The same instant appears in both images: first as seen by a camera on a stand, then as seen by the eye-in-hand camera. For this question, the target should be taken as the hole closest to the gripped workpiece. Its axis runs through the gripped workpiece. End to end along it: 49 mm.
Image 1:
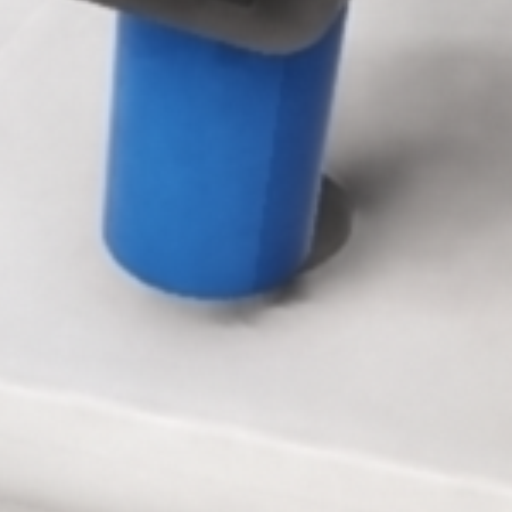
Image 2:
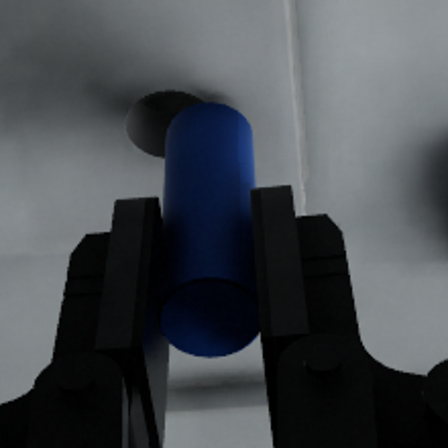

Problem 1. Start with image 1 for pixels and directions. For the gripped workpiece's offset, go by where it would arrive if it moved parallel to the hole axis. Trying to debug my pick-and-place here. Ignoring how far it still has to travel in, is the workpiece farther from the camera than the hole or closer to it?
Closer
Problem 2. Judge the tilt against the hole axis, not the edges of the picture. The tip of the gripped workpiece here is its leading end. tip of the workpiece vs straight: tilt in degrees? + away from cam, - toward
+3°
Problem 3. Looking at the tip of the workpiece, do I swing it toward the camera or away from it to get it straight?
Toward
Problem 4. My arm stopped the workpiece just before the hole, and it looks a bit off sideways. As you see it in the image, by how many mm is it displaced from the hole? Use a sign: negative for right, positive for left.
+3.5 mm
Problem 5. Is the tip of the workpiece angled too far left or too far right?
Too far left
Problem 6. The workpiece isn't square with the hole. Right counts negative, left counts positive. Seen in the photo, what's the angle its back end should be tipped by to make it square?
7°
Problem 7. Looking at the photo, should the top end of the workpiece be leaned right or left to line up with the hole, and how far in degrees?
Left, 7°
